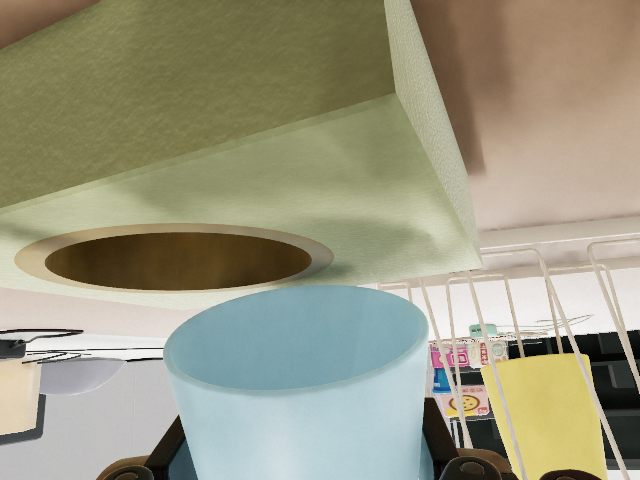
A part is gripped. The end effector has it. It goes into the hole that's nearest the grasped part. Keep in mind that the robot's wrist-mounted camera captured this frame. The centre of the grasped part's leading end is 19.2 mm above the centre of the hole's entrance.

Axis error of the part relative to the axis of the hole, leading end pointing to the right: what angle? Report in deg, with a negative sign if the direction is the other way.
-6
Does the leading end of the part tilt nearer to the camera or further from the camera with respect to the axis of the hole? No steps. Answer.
nearer
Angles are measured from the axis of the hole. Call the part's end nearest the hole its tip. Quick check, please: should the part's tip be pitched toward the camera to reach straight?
No
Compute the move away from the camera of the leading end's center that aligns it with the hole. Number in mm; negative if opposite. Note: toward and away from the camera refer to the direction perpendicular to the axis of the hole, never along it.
8.0
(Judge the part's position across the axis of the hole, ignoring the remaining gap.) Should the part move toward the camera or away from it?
away
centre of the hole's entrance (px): (187, 268)
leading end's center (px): (296, 324)
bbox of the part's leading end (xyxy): [162, 284, 429, 392]
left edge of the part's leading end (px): (162, 344)
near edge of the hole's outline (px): (169, 231)
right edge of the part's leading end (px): (419, 305)
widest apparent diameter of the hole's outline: 267 px
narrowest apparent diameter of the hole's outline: 58 px
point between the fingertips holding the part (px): (311, 420)
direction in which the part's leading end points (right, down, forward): [-0.09, -0.97, -0.21]
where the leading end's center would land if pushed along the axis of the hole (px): (292, 259)
